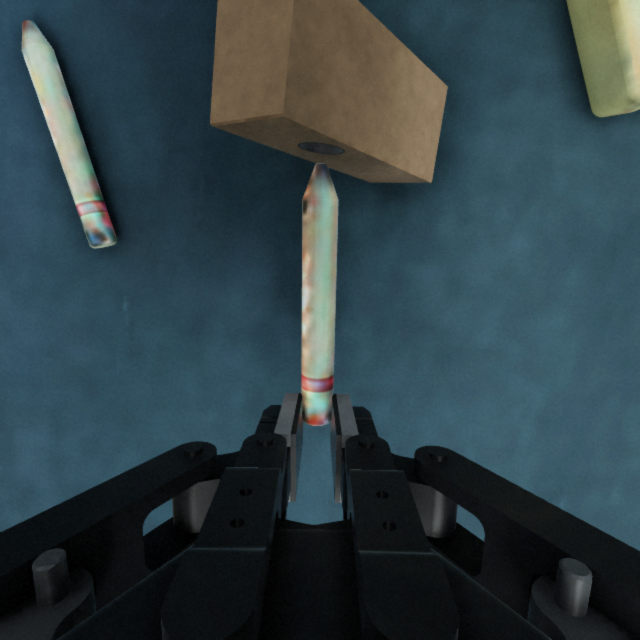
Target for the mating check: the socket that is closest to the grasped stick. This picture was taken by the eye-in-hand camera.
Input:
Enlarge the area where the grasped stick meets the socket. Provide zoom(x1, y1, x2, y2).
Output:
zoom(210, 120, 420, 330)
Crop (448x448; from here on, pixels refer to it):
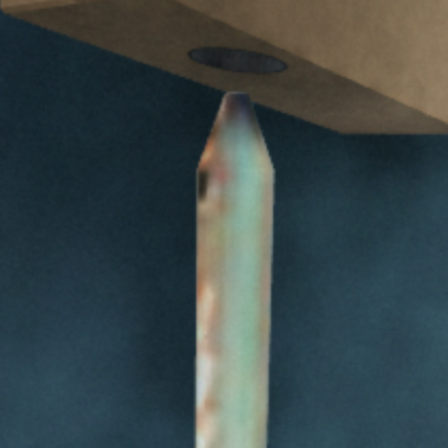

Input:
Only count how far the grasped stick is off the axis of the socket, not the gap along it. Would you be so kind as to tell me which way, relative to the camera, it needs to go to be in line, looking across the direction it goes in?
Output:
Toward the camera

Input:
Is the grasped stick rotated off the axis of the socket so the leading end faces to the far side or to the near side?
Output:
near side

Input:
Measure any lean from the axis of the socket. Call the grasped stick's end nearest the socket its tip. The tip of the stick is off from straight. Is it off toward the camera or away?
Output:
toward

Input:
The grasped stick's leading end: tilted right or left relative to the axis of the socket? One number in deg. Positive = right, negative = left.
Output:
-6

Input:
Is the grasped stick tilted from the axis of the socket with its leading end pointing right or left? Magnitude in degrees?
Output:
6 degrees left

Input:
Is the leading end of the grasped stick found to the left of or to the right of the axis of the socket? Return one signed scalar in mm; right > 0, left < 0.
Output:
0

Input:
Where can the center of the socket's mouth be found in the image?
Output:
(237, 61)

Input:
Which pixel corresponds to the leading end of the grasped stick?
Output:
(236, 92)

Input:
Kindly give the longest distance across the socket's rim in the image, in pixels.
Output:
92

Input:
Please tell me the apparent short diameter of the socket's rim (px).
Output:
21

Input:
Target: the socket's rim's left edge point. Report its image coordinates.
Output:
(191, 55)

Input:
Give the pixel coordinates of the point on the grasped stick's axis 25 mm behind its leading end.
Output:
(234, 260)

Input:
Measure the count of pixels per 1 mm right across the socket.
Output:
6.8

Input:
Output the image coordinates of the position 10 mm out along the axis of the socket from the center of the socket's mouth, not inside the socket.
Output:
(229, 131)

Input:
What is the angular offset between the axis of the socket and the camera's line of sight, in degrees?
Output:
78

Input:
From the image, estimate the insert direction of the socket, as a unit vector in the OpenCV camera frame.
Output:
[0.12, -0.97, -0.19]

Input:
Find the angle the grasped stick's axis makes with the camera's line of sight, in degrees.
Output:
83

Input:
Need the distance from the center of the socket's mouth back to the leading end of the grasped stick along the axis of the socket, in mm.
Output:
4

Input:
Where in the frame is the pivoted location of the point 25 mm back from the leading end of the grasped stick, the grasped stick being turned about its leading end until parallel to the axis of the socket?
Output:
(217, 259)

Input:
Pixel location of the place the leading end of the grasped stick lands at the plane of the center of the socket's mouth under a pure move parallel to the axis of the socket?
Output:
(239, 65)
